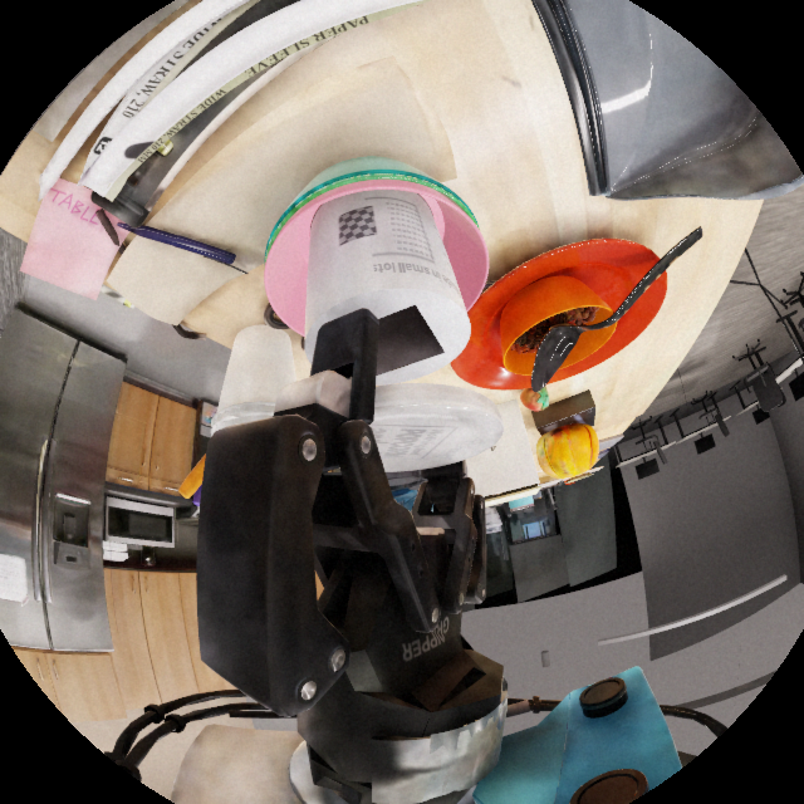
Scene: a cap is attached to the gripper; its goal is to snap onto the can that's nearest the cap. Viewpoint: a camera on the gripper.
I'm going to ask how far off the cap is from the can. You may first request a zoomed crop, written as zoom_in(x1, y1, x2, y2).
zoom_in(200, 210, 570, 580)
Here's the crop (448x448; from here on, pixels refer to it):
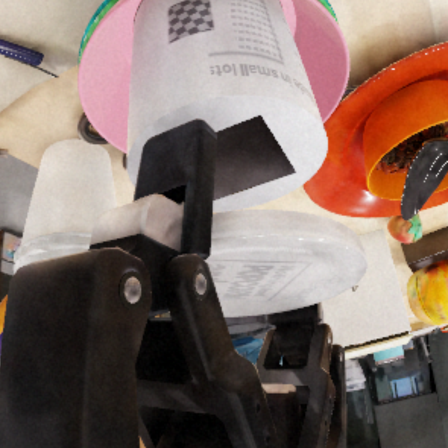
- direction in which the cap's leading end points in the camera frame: [-0.07, -0.90, 0.43]
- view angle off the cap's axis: 69°
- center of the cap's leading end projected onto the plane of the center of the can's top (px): (227, 168)
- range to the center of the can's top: 14.2 cm
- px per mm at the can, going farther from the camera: 1.5
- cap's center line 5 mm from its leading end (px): (244, 281)
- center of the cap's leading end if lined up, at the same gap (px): (245, 265)
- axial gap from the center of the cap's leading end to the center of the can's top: 38.5 mm
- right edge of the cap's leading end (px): (359, 256)
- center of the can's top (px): (228, 166)
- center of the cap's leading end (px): (243, 266)
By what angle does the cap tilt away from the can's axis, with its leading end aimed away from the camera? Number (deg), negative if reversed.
2
